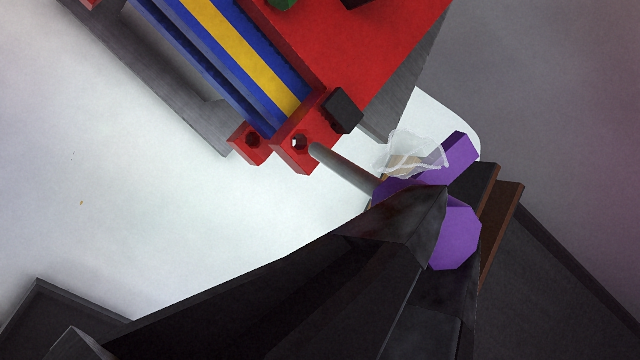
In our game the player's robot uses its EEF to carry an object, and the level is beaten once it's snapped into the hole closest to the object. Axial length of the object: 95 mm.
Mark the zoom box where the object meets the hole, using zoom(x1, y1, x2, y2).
zoom(260, 80, 380, 200)
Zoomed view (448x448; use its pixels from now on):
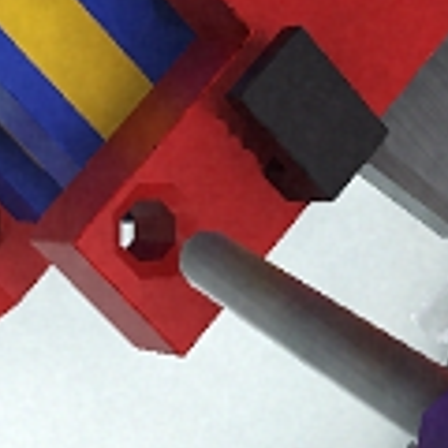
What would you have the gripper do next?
Swing the object's rear end 11 degrees up in the image and 7 degrees farther from the camera, pivoting on its leading end. Shift the object 0.17 cm up in the image and 0.51 cm farther from the camera. Then slide it straight in.
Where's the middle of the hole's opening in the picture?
x=156, y=230
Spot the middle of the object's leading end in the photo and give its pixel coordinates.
x=190, y=248
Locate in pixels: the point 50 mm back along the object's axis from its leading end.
x=394, y=381
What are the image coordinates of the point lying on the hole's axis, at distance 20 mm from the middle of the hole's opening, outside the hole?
x=238, y=235
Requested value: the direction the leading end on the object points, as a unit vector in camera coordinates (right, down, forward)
[-0.36, -0.29, 0.89]
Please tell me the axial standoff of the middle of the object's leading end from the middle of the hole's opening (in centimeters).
1.84 cm
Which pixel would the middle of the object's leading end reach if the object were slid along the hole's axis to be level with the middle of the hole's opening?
x=117, y=243
